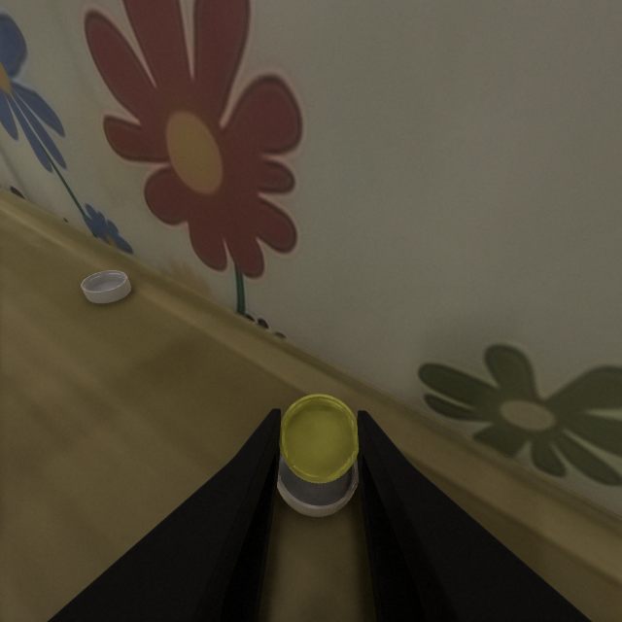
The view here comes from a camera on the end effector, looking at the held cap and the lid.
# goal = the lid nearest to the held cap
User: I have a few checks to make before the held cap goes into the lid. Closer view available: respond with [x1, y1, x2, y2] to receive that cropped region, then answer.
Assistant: [200, 300, 440, 540]
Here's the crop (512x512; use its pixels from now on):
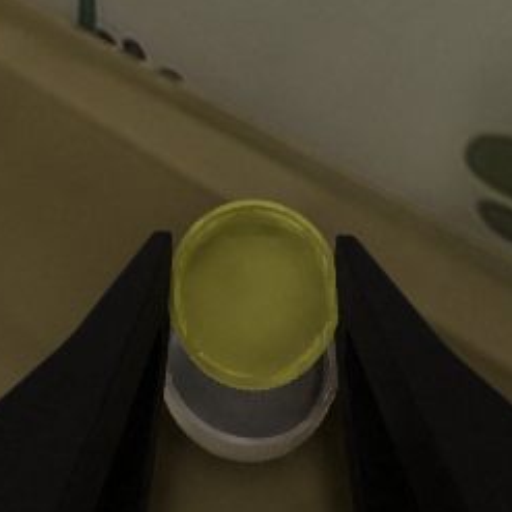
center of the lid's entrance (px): [250, 336]
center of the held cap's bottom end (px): [252, 298]
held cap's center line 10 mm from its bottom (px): [253, 286]
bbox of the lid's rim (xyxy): [163, 255, 338, 438]
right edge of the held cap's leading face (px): [332, 318]
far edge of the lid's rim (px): [266, 257]
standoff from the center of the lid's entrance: 23.7 mm
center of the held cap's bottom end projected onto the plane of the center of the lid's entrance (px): [242, 353]
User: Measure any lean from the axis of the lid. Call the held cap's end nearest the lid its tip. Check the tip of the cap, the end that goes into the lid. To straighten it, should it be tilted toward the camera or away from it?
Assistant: Toward the camera
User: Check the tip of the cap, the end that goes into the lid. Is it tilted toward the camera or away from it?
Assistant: Away from it
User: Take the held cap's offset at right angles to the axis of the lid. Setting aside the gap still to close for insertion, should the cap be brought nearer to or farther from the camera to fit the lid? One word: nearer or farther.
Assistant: farther
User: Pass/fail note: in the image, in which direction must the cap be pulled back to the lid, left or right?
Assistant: Right
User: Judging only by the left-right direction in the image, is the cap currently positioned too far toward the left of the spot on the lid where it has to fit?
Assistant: Yes
